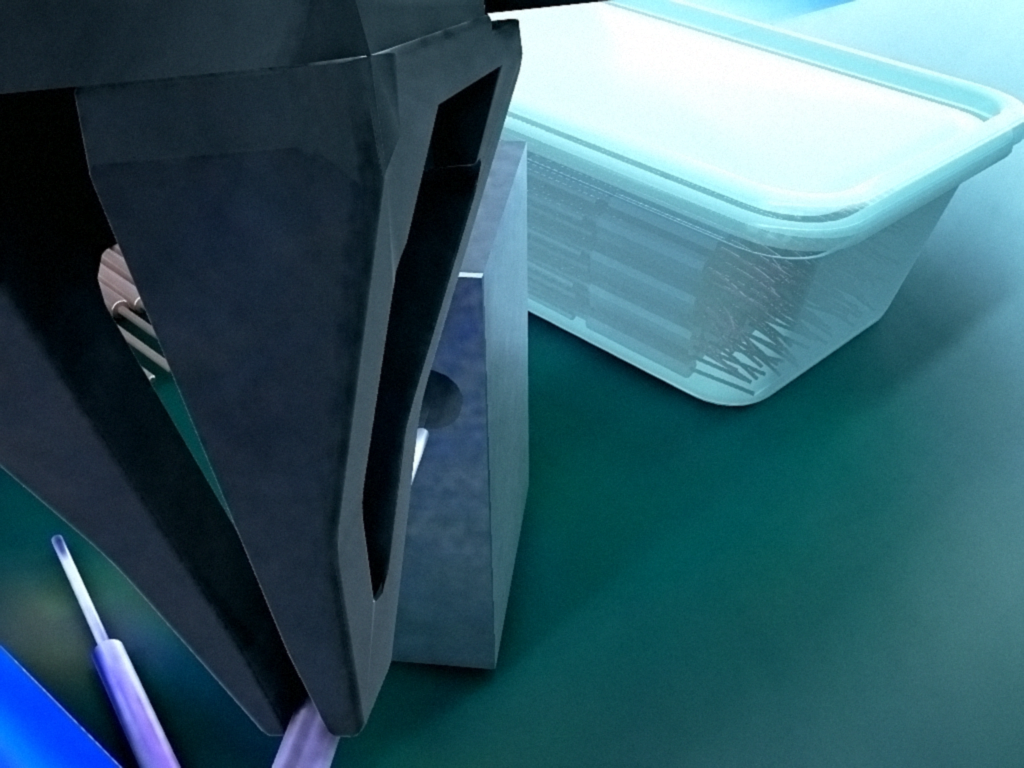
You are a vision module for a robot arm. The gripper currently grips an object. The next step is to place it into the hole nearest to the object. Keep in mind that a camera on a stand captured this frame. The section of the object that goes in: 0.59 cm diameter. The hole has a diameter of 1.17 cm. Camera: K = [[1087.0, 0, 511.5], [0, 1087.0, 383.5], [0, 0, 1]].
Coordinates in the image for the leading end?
(422, 432)

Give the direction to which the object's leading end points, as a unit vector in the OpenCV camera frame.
[0.12, -0.51, 0.85]

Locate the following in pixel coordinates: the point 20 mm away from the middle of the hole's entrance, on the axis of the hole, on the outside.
(403, 471)

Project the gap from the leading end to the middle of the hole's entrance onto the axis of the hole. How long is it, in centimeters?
0.71 cm

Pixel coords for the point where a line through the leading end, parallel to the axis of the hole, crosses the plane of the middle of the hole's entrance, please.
(430, 408)

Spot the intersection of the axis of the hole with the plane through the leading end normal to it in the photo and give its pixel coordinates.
(420, 423)

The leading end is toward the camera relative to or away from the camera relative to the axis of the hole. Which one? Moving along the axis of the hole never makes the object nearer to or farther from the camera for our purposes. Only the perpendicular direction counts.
away

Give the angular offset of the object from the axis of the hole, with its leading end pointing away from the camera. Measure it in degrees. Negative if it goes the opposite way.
2

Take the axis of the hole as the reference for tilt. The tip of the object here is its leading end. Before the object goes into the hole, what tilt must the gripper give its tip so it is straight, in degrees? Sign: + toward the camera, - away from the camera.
+2°

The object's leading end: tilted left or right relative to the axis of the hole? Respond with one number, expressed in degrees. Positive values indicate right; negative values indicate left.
1

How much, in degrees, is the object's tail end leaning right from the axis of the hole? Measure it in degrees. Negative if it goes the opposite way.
-1
